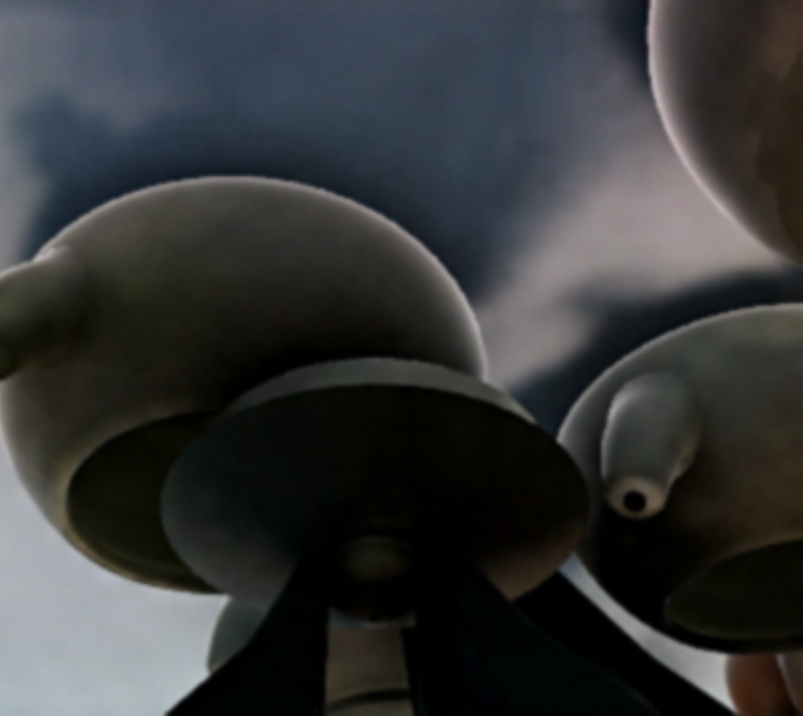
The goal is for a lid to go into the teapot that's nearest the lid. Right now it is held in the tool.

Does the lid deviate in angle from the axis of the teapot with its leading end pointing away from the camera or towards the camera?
away
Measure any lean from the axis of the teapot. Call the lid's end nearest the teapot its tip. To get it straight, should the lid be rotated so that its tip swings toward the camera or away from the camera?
Toward the camera
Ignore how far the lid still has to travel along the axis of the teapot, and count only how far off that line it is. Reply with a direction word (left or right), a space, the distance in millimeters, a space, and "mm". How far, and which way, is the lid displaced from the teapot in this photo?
right 19.9 mm
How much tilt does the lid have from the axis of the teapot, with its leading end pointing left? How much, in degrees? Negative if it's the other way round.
-3
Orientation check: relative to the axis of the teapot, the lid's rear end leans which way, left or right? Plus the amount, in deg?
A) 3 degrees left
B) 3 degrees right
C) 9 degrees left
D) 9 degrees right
A
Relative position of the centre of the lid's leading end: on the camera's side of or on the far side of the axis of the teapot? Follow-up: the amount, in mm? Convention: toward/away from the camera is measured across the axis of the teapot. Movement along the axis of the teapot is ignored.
15.3 mm to the camera's side
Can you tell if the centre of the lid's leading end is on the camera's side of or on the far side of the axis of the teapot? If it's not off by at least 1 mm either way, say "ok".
camera's side
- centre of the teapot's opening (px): (239, 510)
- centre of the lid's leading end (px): (373, 474)
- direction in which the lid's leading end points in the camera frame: [0.01, -0.74, 0.68]
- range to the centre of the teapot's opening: 17.2 cm
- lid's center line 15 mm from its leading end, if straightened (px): (379, 569)
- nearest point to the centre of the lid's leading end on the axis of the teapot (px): (239, 531)
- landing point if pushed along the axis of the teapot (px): (372, 452)
